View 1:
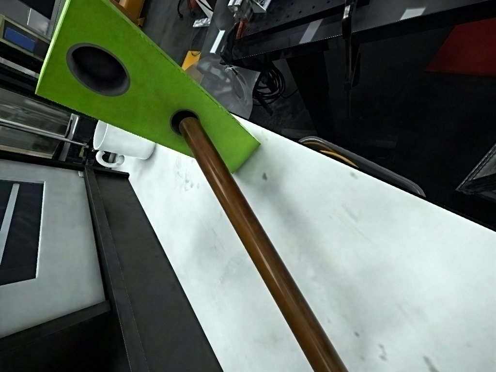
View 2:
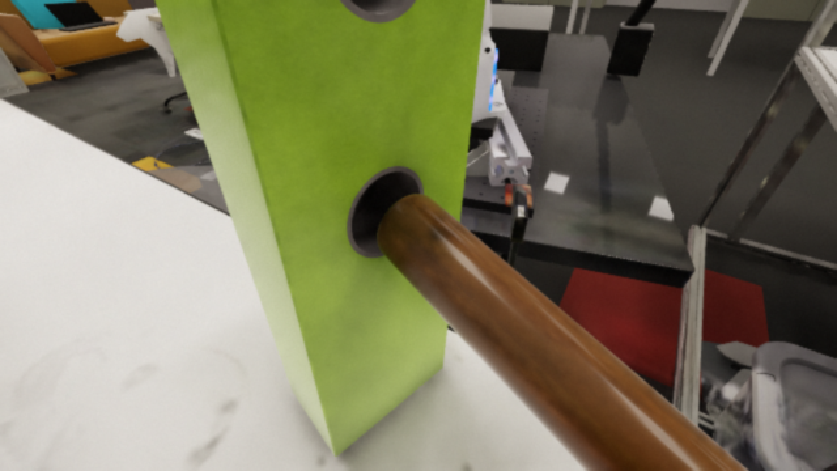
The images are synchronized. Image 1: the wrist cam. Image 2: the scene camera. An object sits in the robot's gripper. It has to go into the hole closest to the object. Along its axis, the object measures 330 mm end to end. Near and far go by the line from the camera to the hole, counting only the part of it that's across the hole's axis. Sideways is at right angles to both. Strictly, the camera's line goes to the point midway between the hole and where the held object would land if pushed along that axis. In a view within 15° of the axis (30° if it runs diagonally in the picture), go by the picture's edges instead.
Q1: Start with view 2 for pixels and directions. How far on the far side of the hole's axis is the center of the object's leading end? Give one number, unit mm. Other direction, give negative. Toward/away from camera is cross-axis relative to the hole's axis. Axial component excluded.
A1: 1.5

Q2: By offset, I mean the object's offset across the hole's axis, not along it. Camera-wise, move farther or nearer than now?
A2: Nearer
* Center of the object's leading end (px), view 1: [189, 124]
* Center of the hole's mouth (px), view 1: [185, 123]
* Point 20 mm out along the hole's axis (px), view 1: [195, 138]
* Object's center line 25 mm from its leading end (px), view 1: [202, 148]
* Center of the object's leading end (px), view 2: [402, 221]
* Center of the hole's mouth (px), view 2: [388, 214]
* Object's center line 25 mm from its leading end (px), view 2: [478, 295]
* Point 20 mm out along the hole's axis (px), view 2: [451, 258]
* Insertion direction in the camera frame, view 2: [-0.67, -0.47, 0.58]
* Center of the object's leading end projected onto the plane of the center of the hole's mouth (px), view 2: [393, 214]
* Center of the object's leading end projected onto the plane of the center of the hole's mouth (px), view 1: [187, 122]
